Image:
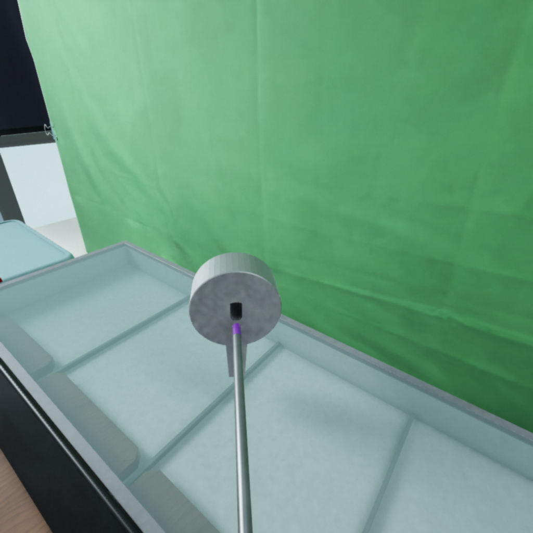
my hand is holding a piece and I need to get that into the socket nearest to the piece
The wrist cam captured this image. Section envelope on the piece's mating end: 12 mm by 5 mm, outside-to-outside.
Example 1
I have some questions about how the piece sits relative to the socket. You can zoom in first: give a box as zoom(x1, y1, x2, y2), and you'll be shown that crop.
zoom(160, 280, 280, 400)
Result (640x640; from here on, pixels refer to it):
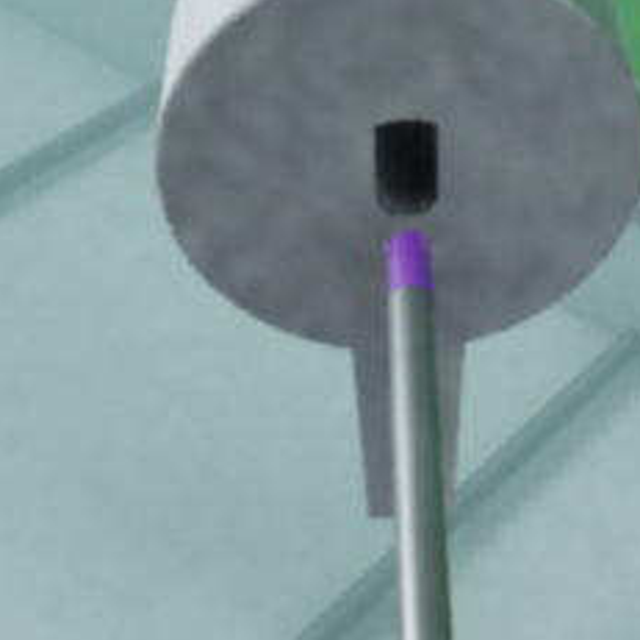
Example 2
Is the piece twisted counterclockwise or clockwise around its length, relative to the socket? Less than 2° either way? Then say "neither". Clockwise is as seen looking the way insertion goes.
Counterclockwise
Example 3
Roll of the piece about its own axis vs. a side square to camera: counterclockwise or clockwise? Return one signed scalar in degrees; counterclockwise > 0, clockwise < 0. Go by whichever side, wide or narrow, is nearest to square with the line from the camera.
4
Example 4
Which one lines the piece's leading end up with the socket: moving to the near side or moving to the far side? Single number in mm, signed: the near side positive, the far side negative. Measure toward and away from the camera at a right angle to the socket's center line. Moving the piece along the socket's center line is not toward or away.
5
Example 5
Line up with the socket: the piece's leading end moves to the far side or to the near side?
Near side
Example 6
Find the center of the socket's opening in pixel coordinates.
(406, 168)
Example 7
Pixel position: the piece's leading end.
(411, 265)
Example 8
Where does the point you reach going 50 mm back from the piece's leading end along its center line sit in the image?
(426, 607)
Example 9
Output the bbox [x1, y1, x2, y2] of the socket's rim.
[374, 120, 437, 216]
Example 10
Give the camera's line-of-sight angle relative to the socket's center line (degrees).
37°
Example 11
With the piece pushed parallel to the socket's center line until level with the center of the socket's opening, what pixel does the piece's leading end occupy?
(407, 202)
